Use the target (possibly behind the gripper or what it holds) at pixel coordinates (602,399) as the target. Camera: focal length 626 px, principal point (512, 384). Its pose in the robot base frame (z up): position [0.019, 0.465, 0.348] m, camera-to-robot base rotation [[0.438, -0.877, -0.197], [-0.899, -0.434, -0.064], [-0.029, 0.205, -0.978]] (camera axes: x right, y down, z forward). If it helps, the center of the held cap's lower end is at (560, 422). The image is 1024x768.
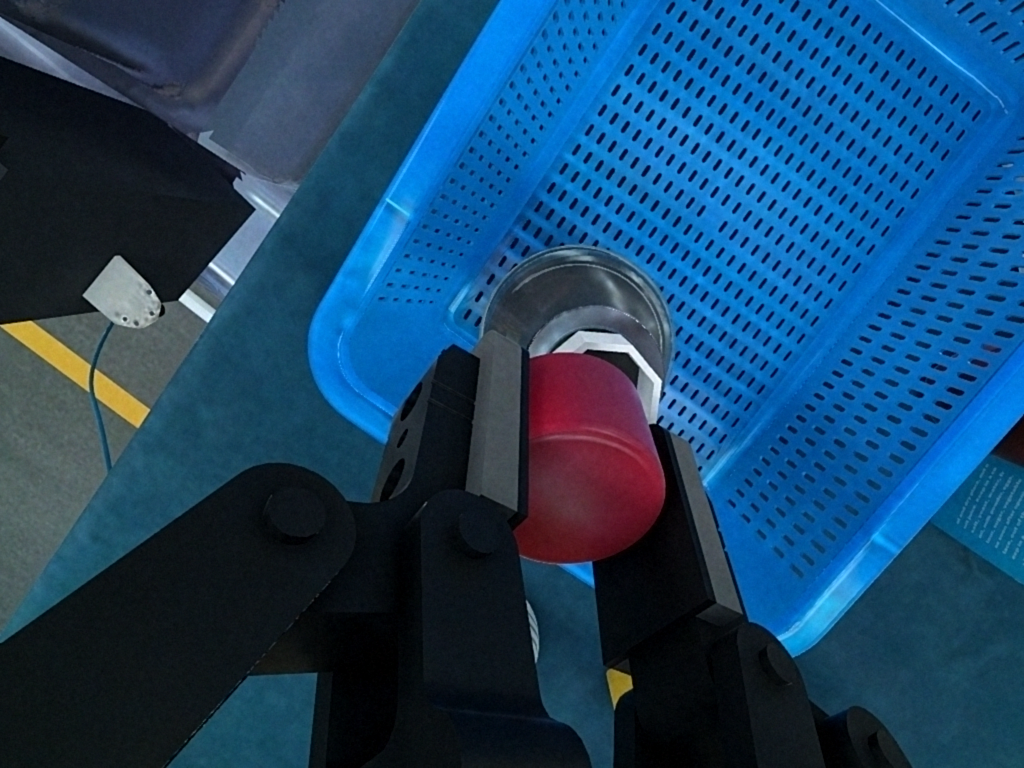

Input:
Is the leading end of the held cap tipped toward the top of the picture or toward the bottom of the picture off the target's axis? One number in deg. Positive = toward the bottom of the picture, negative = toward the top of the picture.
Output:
-22.4
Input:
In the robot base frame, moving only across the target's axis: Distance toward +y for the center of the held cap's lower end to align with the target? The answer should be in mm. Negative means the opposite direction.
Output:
-7.8
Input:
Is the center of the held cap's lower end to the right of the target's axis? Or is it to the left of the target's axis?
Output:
left
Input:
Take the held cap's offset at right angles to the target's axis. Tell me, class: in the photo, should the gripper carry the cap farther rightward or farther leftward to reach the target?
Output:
It should carry it farther rightward.
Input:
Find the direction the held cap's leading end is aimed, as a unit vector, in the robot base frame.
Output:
[0.32, 0.20, -0.92]
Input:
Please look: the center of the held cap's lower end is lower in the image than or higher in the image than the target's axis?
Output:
lower
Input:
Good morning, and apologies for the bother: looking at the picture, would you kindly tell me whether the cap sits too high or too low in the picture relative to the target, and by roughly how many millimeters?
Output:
Too low, by 1.0 mm
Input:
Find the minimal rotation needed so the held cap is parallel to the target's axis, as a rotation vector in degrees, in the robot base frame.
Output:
[-12, 19, 0]
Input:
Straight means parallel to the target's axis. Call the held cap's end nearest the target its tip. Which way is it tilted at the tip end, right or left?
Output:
left
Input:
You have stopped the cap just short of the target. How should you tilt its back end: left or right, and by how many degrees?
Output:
Left, 2.3°
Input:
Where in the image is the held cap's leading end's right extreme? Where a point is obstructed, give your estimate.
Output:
(642, 420)
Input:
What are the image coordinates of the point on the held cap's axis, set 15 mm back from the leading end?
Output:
(567, 479)
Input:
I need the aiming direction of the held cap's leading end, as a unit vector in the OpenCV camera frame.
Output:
[-0.01, -0.56, 0.83]
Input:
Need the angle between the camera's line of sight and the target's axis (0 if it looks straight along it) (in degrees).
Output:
14.7
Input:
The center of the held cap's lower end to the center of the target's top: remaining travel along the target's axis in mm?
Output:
Hard to tell when looking along the axis: about 7 to 21 mm. A look from the side would settle it.
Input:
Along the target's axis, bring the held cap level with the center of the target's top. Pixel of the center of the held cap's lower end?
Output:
(557, 403)
